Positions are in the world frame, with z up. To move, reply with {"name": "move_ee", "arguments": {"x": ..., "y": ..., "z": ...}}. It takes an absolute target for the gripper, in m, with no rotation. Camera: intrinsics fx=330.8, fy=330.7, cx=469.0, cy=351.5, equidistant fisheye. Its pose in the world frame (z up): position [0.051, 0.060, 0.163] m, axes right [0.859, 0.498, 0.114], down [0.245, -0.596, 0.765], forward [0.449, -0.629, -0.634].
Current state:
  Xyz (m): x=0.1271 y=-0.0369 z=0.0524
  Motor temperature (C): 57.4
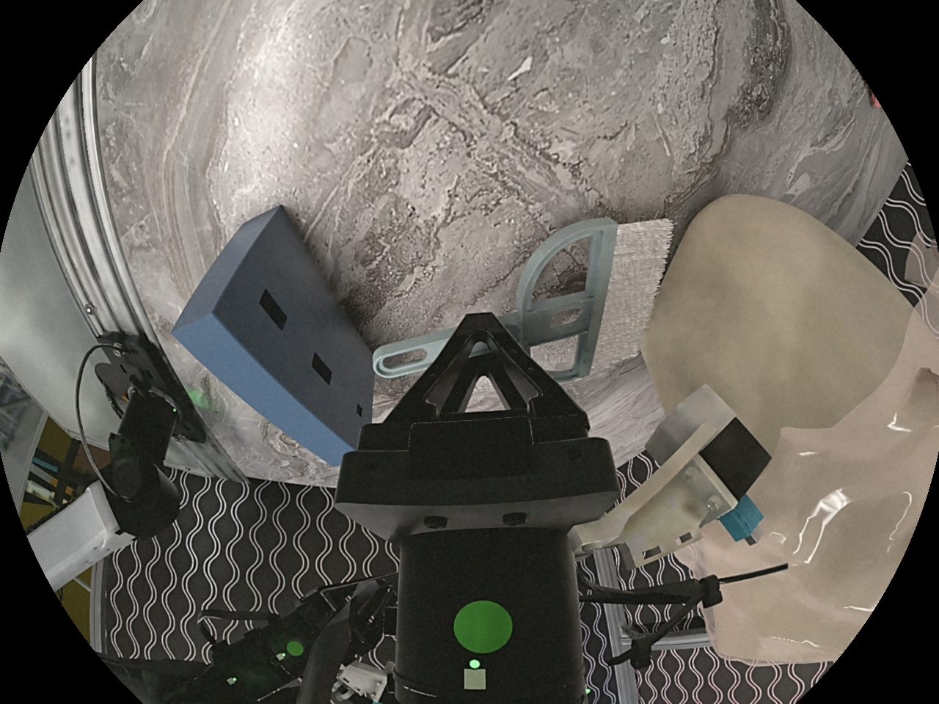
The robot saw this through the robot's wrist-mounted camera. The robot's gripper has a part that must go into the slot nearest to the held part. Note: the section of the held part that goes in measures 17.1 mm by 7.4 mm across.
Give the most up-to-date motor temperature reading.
57.4 C
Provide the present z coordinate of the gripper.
0.0524 m
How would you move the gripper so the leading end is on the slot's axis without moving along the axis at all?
{"name": "move_ee", "arguments": {"x": 0.1271, "y": -0.0368, "z": 0.0469}}
